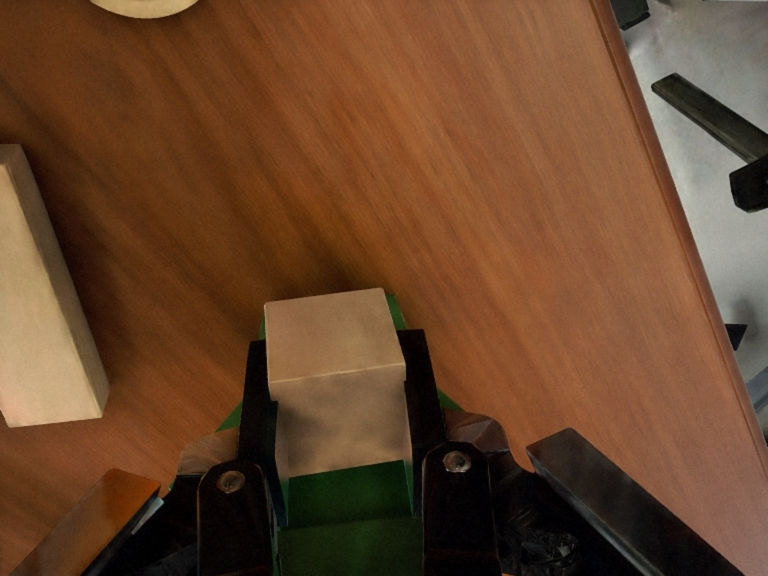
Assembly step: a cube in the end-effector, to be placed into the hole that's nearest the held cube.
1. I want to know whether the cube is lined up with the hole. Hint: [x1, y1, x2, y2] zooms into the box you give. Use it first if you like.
[250, 286, 540, 576]
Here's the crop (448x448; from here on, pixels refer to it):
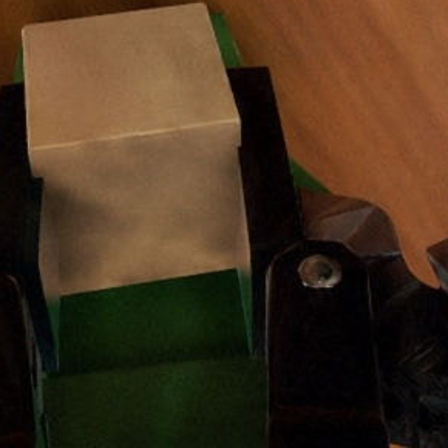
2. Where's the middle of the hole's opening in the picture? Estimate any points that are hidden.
x=140, y=277
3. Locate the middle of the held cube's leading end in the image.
x=138, y=213
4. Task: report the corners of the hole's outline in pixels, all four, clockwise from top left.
x=40, y=211, x=229, y=190, x=256, y=353, x=34, y=379
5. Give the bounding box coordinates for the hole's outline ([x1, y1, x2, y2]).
[34, 190, 256, 379]
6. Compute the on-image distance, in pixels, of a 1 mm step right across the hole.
6.3
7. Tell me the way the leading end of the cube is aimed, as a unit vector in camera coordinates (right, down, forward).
[0.04, 0.83, 0.56]
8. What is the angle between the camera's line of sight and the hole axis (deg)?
41
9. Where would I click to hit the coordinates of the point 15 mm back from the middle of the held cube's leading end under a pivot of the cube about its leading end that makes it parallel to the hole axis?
x=130, y=141
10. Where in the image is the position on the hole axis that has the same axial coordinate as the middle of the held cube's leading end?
x=134, y=231
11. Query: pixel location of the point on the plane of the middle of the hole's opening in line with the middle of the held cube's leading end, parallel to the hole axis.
x=144, y=258
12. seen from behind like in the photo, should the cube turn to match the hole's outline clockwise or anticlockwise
clockwise
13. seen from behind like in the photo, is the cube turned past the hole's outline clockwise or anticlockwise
anticlockwise
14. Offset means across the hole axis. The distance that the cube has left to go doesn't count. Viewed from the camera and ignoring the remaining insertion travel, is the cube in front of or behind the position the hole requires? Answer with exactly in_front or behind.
behind
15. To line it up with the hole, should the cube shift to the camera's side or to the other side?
the camera's side
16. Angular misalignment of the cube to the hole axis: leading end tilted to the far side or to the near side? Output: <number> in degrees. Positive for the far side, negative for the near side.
-1
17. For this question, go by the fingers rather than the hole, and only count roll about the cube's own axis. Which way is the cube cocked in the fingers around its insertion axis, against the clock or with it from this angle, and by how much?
Against the clock, 5°
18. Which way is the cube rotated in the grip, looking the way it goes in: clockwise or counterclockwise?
counterclockwise
